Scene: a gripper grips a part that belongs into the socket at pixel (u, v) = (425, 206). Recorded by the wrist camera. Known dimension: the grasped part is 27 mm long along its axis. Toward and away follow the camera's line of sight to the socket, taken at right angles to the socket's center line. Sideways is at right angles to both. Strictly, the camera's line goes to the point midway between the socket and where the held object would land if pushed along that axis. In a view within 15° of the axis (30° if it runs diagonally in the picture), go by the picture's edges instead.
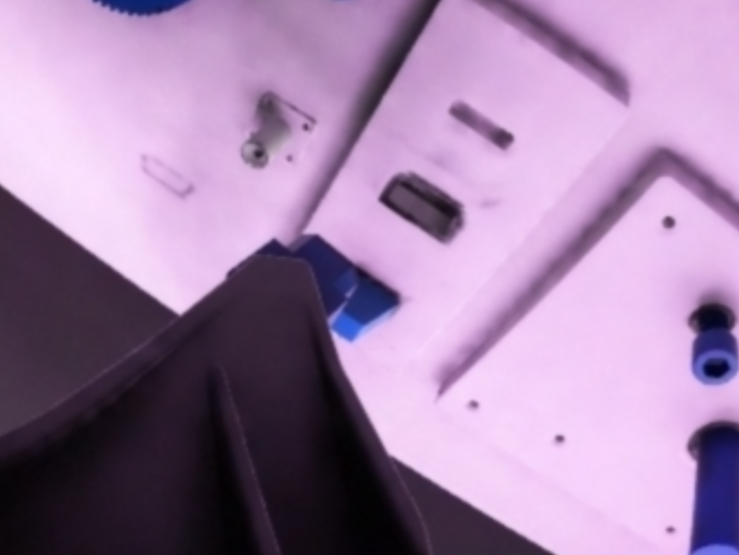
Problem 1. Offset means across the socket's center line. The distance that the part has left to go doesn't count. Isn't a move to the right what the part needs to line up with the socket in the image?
Yes

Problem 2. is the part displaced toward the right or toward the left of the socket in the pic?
toward the left

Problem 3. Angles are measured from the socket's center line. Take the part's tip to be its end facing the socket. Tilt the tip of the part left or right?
Left

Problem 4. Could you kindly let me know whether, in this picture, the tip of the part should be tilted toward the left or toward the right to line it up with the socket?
The tip should be tilted toward the left.
